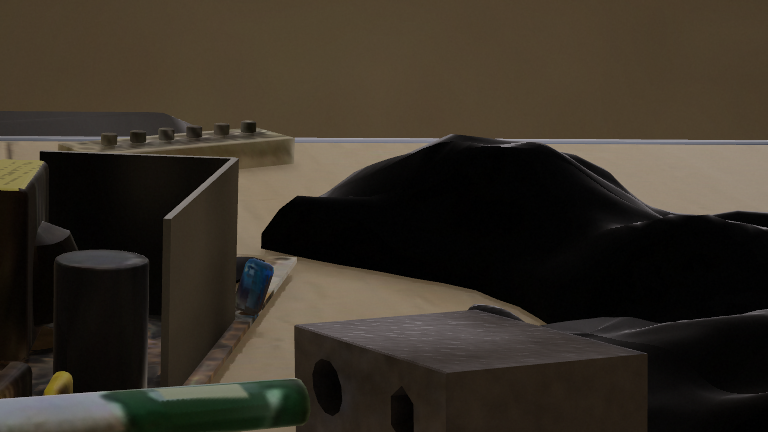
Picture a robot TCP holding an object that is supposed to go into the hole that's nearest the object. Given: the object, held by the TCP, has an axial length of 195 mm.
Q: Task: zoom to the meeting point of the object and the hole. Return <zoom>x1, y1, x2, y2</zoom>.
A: <zoom>120, 92, 460, 432</zoom>
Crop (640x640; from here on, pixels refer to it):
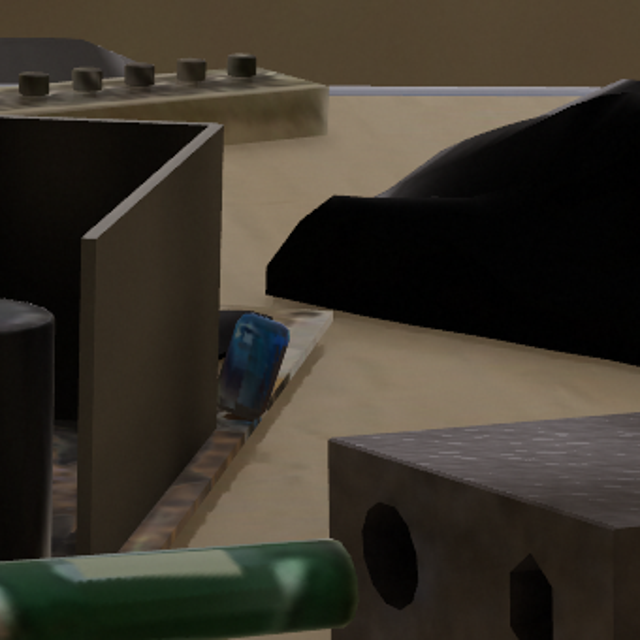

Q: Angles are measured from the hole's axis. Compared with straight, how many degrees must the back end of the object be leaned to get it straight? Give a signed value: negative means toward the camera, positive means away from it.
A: +2°

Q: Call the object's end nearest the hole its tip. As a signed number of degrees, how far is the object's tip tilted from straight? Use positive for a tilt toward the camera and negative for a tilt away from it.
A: -2°

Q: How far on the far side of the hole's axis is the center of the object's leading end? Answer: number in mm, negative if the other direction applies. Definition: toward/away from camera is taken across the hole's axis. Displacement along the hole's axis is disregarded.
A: 0.5

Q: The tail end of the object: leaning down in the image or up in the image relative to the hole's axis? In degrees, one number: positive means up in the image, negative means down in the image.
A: 1

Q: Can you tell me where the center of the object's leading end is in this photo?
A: (337, 582)

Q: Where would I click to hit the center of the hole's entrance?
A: (389, 555)

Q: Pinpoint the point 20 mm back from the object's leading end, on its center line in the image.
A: (159, 598)

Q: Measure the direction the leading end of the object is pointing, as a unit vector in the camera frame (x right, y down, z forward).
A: [0.88, -0.04, 0.47]

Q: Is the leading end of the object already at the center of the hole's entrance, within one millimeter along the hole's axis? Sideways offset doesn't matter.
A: No

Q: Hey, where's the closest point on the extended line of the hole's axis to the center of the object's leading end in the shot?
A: (337, 560)

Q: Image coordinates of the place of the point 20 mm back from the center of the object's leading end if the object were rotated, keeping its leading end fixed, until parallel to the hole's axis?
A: (157, 600)

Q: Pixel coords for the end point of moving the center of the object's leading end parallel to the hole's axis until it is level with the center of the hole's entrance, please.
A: (389, 577)

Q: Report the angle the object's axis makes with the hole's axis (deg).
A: 2
